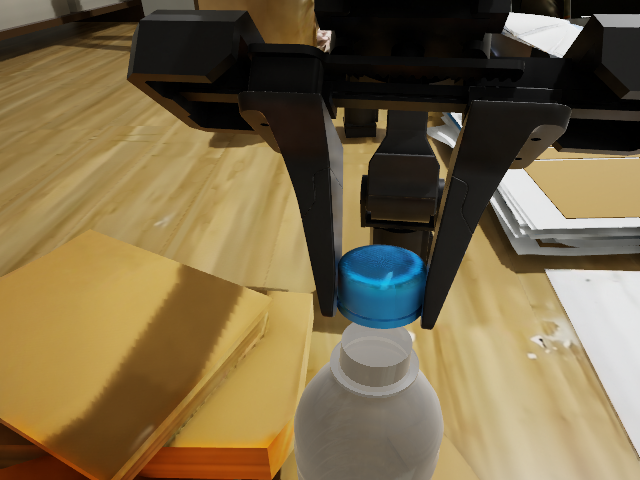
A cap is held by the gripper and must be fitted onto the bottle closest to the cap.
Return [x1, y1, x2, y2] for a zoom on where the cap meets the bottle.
[290, 240, 470, 420]
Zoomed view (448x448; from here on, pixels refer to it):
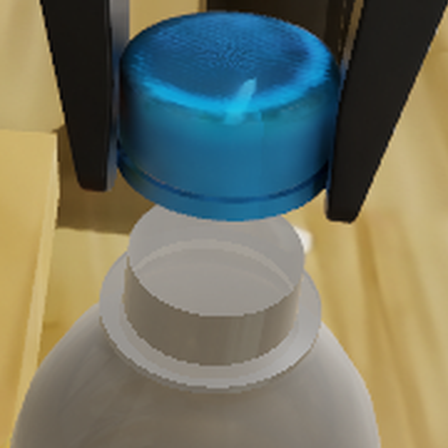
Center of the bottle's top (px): [215, 250]
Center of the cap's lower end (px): [223, 153]
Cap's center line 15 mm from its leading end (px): [227, 65]
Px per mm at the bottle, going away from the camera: 4.8
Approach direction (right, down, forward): [0.03, 0.84, 0.54]
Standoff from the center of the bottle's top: 13.4 mm
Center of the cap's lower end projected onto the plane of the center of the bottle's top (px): [219, 221]
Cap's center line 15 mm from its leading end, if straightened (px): [227, 70]
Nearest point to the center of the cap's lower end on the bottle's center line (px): [219, 181]
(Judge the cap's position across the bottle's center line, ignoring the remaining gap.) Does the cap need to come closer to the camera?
Yes.
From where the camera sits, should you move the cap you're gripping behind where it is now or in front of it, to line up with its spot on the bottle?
In front
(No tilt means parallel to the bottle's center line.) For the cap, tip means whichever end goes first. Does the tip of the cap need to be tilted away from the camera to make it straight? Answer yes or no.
yes
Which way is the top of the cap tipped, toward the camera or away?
away
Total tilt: 5 degrees
